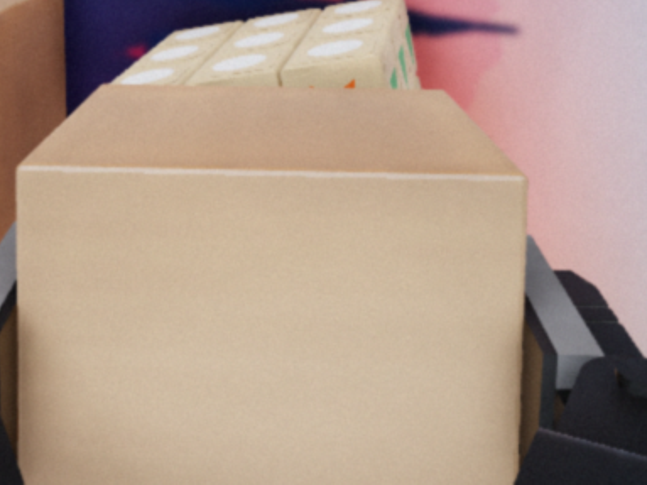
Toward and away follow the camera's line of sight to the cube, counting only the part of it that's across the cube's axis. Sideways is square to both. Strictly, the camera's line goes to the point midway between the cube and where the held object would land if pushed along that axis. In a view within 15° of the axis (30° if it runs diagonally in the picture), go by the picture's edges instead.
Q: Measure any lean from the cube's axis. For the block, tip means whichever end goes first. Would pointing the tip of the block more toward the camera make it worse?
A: No
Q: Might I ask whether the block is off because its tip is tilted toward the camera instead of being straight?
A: No
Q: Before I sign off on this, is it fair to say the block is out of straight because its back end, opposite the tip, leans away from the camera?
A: No
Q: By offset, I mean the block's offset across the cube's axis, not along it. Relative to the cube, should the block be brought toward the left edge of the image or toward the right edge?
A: It should be brought toward the left edge.
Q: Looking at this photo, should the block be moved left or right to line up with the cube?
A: It should be moved left.
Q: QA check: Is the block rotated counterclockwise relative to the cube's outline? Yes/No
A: No
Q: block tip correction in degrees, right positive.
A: 7
